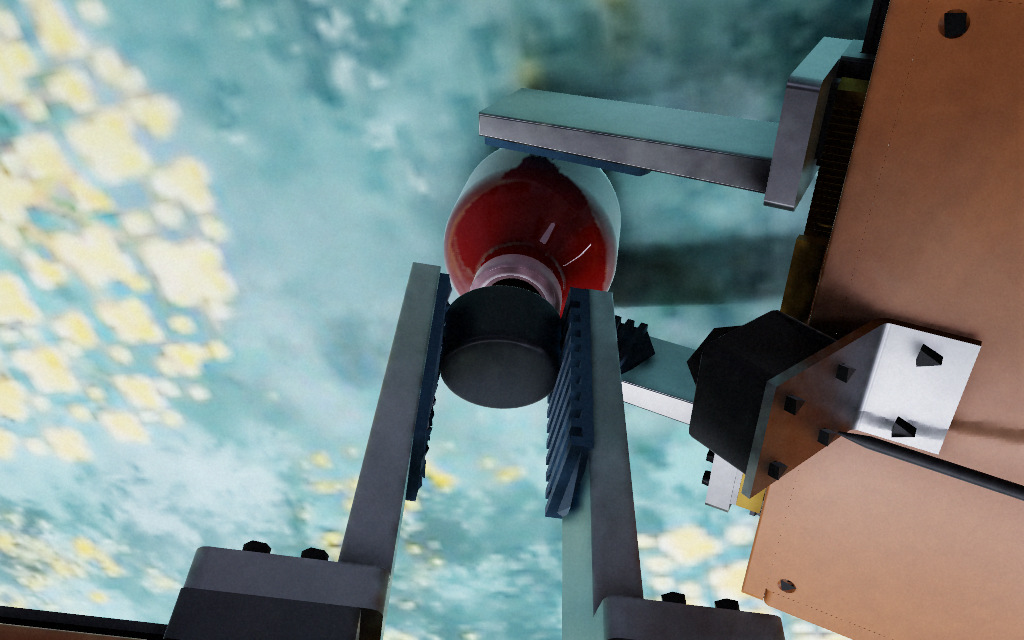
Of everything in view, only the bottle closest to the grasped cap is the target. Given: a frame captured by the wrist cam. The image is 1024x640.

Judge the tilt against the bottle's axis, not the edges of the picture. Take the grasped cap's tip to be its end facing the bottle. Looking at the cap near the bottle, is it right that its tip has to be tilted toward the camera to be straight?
No

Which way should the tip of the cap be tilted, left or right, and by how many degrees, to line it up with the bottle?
Right, 10 degrees

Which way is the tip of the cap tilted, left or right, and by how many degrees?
Left, 10 degrees

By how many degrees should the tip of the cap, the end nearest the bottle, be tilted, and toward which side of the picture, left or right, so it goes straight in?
10° to the right

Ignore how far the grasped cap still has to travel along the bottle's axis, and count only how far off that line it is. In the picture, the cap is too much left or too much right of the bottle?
Too much left

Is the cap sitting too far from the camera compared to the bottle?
No
